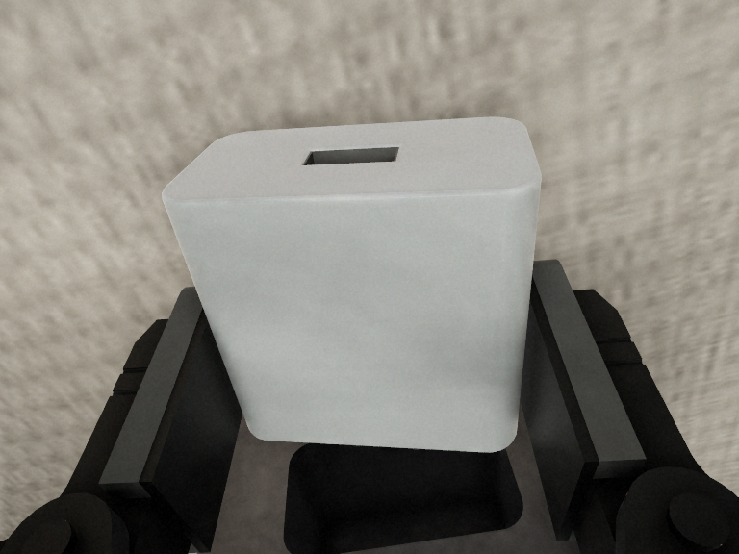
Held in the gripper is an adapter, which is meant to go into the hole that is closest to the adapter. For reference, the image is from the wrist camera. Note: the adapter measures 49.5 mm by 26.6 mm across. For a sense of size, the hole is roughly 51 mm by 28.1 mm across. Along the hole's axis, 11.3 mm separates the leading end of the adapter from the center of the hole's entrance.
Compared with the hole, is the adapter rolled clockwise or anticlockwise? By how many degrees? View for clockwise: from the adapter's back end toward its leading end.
12° clockwise

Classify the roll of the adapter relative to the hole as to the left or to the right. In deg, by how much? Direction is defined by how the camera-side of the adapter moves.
12° left

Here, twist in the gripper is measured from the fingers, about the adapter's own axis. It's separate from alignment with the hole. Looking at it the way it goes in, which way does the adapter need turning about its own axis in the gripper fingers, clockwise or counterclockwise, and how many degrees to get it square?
7° counterclockwise

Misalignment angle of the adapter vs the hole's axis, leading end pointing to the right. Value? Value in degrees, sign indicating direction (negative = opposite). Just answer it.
-3

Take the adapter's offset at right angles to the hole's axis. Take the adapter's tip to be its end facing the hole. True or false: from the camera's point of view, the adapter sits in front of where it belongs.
False
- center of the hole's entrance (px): (397, 481)
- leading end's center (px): (387, 442)
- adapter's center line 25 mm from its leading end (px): (375, 358)
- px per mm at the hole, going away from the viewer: 4.0
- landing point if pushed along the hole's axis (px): (394, 473)
